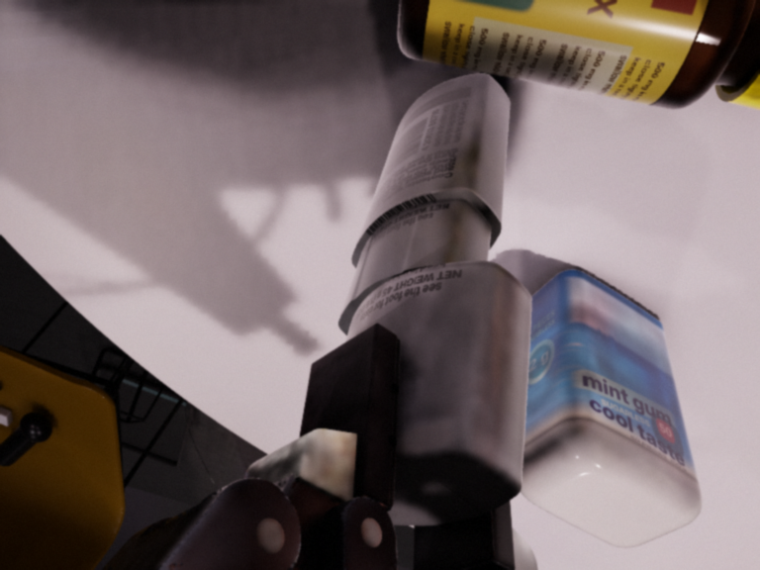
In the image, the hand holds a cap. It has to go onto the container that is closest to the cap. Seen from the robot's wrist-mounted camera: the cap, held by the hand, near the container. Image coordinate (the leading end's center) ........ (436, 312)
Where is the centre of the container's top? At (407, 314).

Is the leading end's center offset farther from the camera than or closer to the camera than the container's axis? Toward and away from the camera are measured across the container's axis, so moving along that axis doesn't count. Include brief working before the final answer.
Leading end at (436, 312), container at (407, 314)
Gap along the axis ≈ 5.4 mm
Pushed straight on, it lands at (439, 297)
Its miss has a component of 22.9 px closer to the camera
Scale that way ≈ 2.78 px/mm
Offset = 22.9 / 2.78 = 8.2 mm
Answer: closer
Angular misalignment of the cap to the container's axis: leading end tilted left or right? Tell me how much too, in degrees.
1 deg left
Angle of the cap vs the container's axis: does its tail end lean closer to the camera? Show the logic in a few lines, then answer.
If it were straight, the cap would be seen about 46° from end-on
It's seen about 52° from end-on
Its tail end leans 52 - 46 = 6° farther from the camera, so its leading end points closer to the camera
Answer: no
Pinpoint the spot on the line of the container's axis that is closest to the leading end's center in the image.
(404, 329)
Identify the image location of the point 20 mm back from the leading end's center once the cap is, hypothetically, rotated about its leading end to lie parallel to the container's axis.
(425, 377)
